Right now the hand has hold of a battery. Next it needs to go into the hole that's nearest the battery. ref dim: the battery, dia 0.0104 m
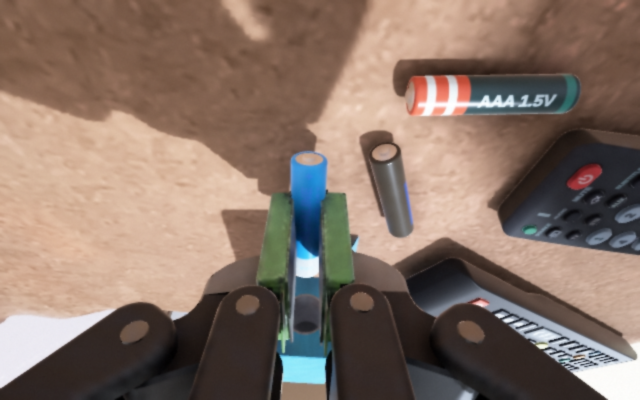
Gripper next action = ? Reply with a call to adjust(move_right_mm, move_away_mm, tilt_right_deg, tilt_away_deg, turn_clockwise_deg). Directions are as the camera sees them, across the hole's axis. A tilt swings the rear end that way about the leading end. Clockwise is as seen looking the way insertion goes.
adjust(-0.4, -9.1, -2, -14, 0)
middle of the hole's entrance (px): (305, 313)
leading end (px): (305, 267)
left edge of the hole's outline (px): (286, 313)
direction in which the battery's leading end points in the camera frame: [-0.05, 0.82, 0.57]
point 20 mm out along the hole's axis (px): (305, 289)
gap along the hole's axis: 1.9 cm
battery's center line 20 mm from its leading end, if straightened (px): (305, 234)
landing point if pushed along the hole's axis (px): (306, 291)
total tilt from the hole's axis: 14°
